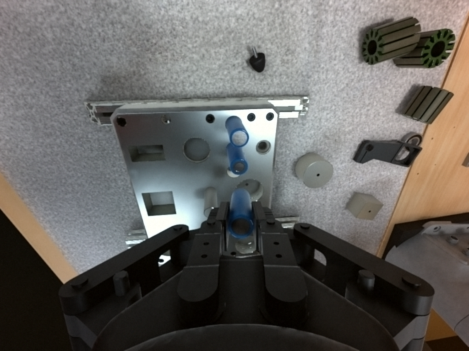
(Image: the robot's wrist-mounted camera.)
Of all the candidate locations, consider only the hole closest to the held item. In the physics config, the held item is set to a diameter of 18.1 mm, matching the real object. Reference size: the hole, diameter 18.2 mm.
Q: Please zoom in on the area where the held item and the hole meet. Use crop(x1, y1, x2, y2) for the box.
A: crop(190, 160, 310, 280)
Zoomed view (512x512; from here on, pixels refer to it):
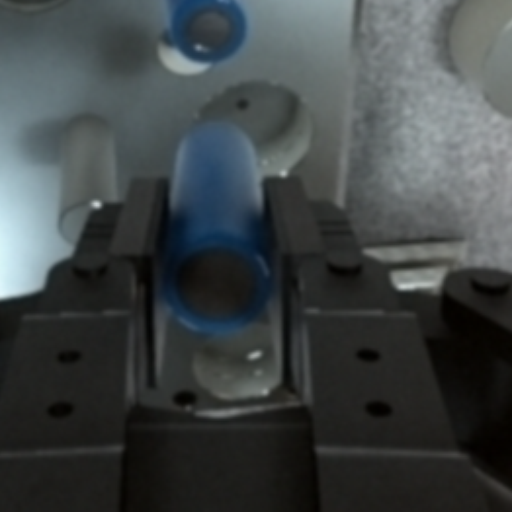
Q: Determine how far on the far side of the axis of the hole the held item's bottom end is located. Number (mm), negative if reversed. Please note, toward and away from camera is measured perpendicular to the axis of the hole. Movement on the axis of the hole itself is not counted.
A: -0.9
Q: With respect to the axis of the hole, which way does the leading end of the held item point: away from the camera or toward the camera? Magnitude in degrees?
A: away, 17°
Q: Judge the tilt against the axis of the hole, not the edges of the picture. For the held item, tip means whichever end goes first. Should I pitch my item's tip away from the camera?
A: No.
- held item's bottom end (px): (216, 157)
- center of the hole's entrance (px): (189, 47)
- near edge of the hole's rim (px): (182, 20)
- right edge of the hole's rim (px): (220, 40)
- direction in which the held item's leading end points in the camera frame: [0.03, -0.22, 0.97]
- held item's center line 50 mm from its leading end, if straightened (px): (253, 312)
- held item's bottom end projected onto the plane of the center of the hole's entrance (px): (188, 45)
